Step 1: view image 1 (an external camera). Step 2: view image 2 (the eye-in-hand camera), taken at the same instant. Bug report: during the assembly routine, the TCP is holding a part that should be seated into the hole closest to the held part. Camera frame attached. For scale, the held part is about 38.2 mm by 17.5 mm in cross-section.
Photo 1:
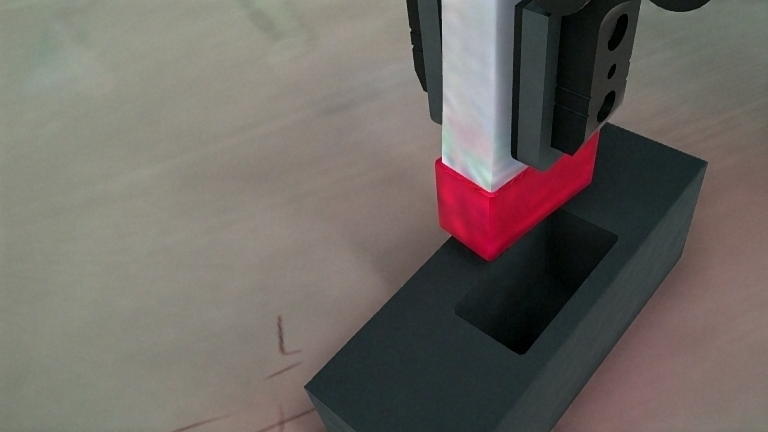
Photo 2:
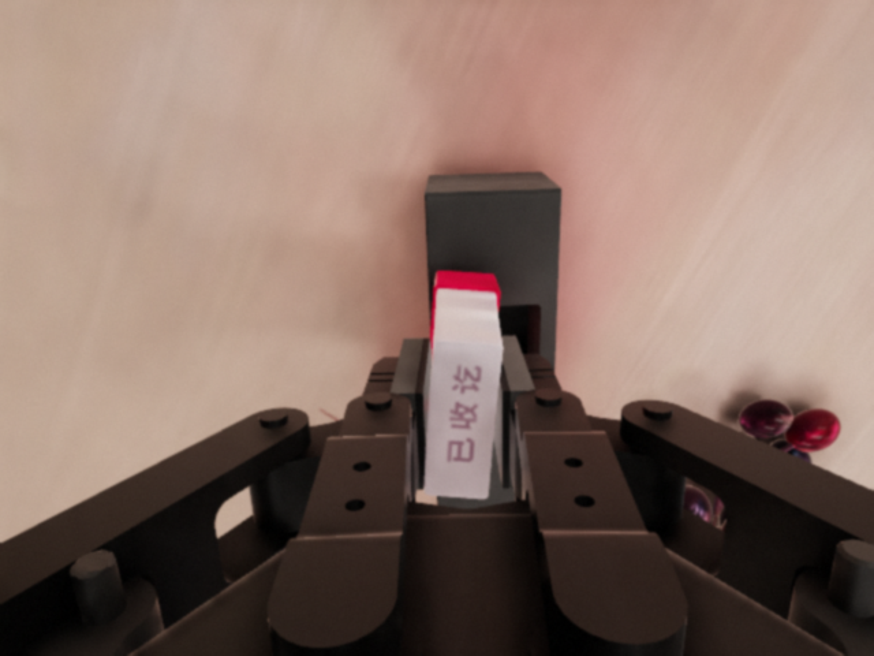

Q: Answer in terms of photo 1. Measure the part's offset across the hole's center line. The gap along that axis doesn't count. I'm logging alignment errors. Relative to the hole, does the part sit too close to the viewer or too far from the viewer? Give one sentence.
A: It sits too far from the viewer.
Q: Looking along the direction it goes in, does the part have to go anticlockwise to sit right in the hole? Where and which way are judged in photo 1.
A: Yes
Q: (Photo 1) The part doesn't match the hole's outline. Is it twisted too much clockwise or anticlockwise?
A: clockwise
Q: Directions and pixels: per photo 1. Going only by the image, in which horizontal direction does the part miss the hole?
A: Leftward
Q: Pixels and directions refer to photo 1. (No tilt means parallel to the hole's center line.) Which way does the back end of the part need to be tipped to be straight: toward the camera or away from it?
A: The back end needs to be tipped toward the camera.
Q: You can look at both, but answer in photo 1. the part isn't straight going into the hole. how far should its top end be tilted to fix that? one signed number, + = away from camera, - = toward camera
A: -4.6°
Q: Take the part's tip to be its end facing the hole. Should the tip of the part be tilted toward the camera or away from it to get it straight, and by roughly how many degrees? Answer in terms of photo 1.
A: Away from the camera, 4.6°
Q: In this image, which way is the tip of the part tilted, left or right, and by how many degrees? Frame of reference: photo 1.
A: Left, 2.7 degrees
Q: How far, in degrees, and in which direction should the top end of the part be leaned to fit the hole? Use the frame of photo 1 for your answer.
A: 2.7° to the left
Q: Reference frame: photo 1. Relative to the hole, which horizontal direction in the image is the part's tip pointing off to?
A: Left
